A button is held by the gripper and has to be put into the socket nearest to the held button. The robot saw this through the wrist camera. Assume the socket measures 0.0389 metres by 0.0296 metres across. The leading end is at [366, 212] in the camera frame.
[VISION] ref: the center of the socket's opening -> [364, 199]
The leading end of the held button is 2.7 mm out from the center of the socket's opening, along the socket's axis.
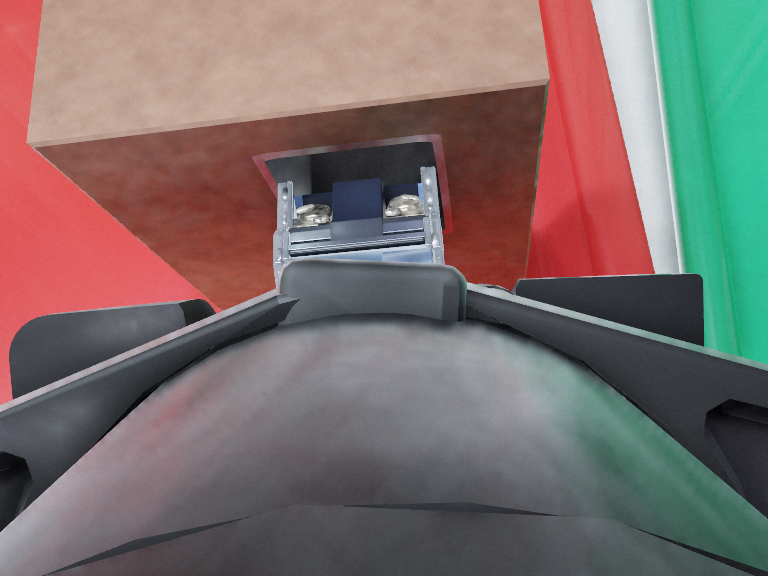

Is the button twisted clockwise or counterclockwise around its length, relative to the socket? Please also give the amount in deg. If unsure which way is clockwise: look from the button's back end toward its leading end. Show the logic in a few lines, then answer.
Across its leading end, its midline runs from [295, 220] to [438, 205]
Matched to the socket, that would run from [296, 221] to [438, 204]
So it's rolled about 2° clockwise
Answer: clockwise, 2°
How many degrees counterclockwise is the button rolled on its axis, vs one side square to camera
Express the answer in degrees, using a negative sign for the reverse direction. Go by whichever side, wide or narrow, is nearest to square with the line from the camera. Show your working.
Across its leading end, its midline runs from [295, 220] to [438, 205]
Square to the camera, that would run from [294, 216] to [438, 209]
So it's rolled about 6° counterclockwise
Answer: 6
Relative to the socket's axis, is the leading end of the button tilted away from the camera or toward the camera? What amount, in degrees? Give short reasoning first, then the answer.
If it were straight, the button would be seen about 65° from end-on
It's seen about 62° from end-on
Its back end leans 65 - 62 = 3° toward the camera, so its leading end points away from the camera
Answer: away, 3°
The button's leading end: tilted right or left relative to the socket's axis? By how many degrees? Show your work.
Leading end at [366, 212]
10 mm back along its center line: [369, 259]
If it were straight, that would be at [369, 260]
The difference has a component of 0.1 px right
At about 5.26 px/mm, that's 0.1 / 5.26 = 0.0 mm
Its back end leans asin(0.0 / 10) = 0° that way
Answer: 0°
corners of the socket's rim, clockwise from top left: [262, 159], [432, 140], [446, 230], [312, 244]
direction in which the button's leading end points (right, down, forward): [-0.06, -0.92, 0.39]
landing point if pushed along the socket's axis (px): [366, 200]
